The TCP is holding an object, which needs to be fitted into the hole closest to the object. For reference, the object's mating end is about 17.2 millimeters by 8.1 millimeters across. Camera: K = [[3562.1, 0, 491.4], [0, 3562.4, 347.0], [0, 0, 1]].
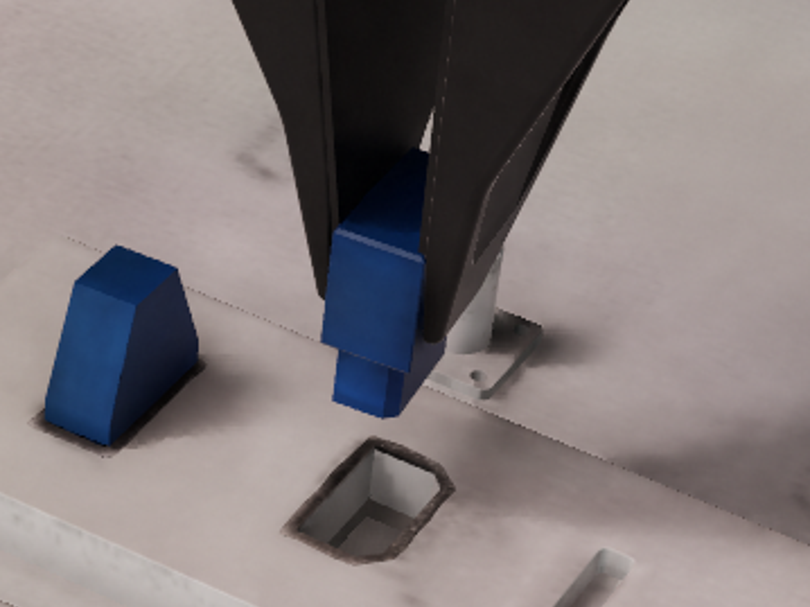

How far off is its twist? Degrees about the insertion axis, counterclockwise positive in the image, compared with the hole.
+5
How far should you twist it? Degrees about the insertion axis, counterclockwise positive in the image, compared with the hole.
-5
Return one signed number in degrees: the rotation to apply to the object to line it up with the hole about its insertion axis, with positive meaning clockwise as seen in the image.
5
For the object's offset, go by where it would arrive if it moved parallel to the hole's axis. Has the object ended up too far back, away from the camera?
Yes
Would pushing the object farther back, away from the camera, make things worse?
Yes
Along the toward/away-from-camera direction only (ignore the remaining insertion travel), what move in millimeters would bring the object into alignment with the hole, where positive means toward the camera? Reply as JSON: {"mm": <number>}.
{"mm": 8.3}
